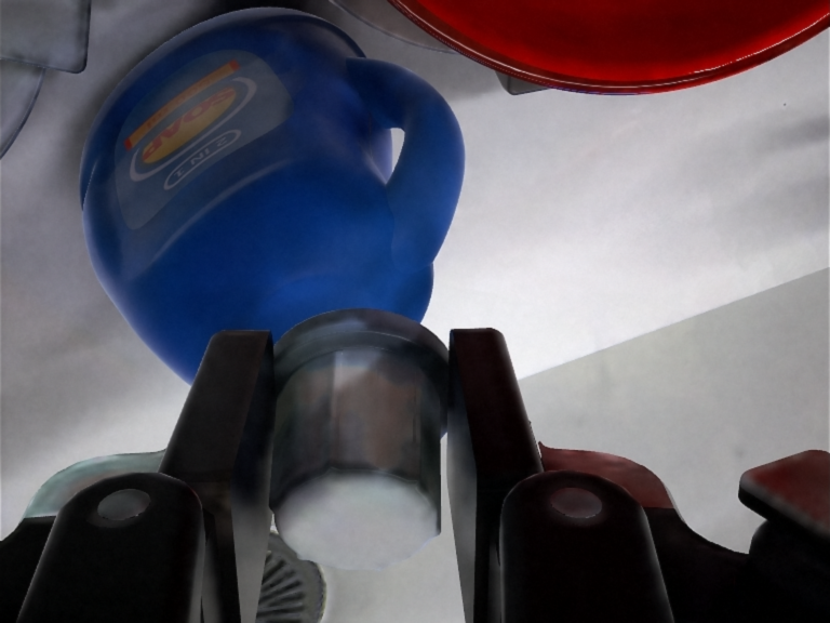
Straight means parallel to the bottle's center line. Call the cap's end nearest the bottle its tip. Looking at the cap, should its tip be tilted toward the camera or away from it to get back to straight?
away
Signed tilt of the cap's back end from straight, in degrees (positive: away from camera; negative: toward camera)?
+2°
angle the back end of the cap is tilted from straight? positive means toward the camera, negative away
-2°
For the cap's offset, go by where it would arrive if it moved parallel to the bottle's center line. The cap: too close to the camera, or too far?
Too close
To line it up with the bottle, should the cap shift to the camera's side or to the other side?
the other side
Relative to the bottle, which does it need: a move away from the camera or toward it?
away
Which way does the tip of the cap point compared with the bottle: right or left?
Right
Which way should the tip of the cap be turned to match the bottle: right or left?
Left
